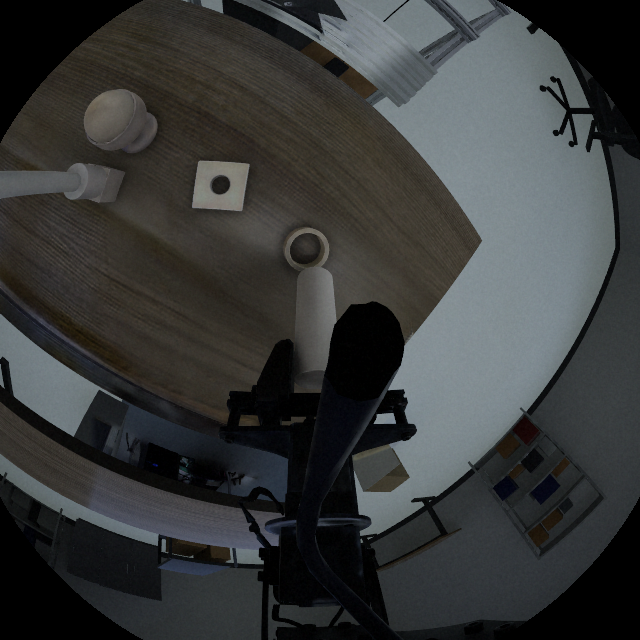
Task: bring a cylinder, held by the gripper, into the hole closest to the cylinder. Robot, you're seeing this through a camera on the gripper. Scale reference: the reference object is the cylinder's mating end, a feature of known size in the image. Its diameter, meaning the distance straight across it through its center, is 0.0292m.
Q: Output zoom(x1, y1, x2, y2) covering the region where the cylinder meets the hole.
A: zoom(150, 180, 410, 440)
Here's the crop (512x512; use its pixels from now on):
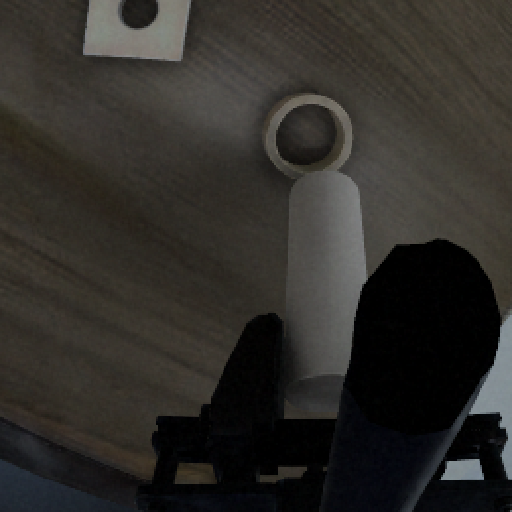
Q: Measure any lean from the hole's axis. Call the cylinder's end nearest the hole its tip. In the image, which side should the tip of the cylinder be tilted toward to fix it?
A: Left
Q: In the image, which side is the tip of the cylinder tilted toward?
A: Right
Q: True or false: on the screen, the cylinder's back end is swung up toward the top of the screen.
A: False
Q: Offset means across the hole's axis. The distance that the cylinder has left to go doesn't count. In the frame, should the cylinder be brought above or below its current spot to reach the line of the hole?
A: Above
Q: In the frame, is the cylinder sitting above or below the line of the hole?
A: Below
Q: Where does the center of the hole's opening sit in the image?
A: (310, 139)
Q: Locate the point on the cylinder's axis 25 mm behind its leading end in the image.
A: (325, 240)
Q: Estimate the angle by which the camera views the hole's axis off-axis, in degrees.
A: 15.5
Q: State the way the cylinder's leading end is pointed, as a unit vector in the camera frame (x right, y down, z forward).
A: [-0.02, -0.79, 0.62]
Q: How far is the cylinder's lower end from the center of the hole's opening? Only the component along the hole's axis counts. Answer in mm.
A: Unclear at this size: probably 8 to 32 mm. A closer look would settle it.
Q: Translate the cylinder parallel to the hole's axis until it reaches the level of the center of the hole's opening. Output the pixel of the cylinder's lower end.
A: (311, 180)
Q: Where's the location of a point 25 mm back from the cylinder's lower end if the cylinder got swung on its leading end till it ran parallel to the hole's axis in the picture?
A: (340, 215)
